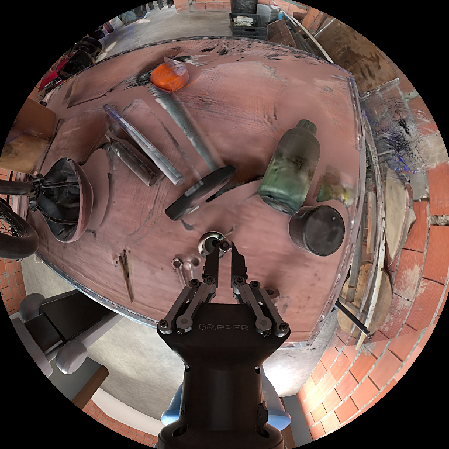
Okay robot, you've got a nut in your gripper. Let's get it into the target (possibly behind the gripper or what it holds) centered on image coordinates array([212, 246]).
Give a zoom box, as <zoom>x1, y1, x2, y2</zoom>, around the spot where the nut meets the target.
<zoom>180, 200, 280, 300</zoom>
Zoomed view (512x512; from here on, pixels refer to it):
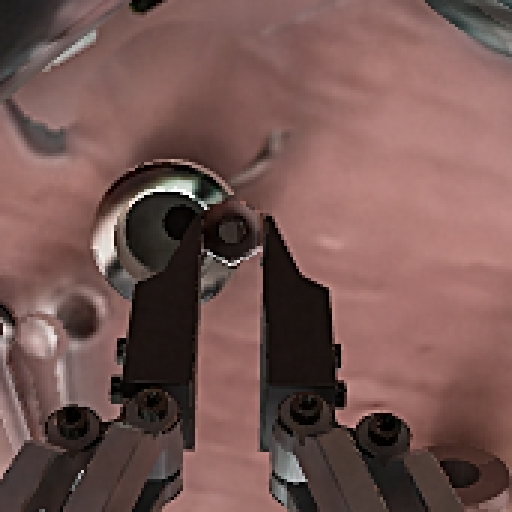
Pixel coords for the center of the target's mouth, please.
[166, 239]
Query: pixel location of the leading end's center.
[231, 233]
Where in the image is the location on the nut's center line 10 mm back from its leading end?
[231, 229]
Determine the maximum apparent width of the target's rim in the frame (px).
103
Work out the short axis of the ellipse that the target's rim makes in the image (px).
100
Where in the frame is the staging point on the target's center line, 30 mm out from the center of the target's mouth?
[151, 265]
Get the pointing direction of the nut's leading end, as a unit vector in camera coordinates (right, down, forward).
[0.00, 0.24, 0.97]
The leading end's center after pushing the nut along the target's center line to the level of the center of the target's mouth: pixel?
[231, 229]
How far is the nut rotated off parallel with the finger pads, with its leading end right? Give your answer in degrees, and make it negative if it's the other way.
0.2
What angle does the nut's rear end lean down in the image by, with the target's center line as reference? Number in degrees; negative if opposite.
-16.4
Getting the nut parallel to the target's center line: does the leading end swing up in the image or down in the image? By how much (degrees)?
16.4° up
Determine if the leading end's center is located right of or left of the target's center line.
right
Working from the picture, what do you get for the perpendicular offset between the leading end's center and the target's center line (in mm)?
16.2
